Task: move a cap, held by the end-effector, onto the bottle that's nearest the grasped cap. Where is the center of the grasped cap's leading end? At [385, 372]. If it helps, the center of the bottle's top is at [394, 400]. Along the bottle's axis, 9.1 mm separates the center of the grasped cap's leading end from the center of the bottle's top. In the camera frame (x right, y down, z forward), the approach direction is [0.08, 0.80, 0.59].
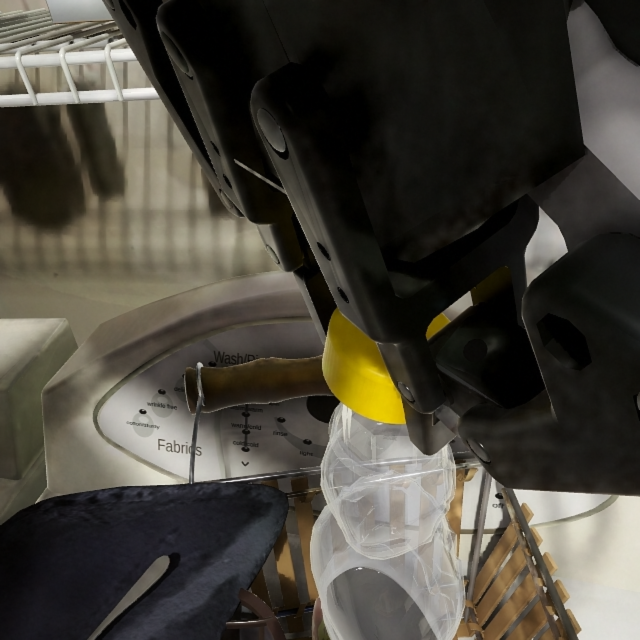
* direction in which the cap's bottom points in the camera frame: [-0.13, 0.75, 0.65]
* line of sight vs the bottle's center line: 45°
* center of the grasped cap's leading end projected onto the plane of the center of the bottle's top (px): [385, 396]
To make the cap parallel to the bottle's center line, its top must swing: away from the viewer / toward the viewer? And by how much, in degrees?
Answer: away, 3°
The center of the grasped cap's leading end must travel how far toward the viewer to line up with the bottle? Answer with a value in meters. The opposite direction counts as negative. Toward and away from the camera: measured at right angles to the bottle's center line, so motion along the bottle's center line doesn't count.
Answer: 0.002
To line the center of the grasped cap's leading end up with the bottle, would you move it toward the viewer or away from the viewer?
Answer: toward
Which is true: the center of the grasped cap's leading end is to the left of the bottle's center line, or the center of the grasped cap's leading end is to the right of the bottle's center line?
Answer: left
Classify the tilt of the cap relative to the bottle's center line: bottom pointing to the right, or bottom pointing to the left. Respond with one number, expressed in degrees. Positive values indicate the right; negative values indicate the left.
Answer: -13
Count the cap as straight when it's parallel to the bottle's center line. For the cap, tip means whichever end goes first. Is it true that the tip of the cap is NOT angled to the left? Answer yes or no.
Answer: no
